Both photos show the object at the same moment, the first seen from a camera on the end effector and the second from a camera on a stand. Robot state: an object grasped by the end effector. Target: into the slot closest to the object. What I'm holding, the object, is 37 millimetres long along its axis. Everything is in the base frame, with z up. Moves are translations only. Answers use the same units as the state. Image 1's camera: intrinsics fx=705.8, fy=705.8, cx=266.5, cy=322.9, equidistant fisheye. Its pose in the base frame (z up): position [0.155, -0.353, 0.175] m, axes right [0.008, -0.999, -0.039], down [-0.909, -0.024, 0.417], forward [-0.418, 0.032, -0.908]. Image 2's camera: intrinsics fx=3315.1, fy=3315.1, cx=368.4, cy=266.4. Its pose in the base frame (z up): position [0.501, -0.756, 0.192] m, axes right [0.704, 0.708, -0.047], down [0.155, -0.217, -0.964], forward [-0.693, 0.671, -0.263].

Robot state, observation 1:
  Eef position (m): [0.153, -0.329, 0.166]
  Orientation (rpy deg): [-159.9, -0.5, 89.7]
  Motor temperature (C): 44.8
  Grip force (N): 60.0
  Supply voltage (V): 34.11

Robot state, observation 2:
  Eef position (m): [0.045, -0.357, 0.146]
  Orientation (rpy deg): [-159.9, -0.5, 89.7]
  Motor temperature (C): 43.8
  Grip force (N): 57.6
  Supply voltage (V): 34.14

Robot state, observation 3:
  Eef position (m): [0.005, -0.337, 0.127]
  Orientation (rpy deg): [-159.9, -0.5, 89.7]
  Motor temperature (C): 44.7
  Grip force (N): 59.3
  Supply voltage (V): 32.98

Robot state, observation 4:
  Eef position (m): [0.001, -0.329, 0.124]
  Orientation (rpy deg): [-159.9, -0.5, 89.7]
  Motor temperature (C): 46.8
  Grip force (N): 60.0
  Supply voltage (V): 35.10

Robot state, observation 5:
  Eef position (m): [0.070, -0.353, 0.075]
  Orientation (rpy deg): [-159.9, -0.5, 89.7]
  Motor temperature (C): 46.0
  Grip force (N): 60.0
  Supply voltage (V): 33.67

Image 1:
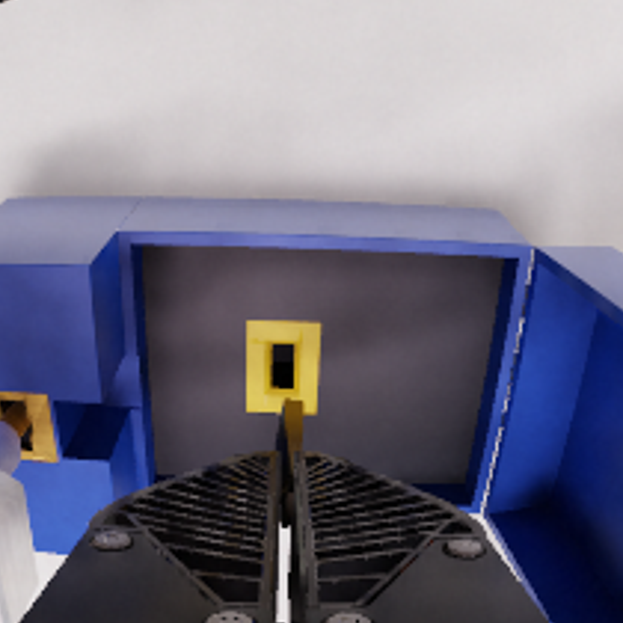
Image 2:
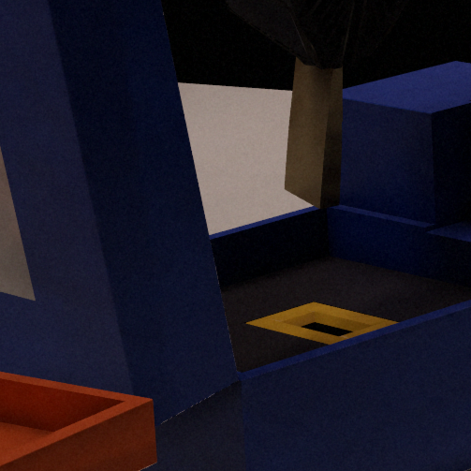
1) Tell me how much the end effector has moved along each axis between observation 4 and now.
[0.069, -0.024, -0.049]
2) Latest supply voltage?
33.67 V
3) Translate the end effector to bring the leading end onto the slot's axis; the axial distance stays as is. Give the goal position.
[0.070, -0.351, 0.075]
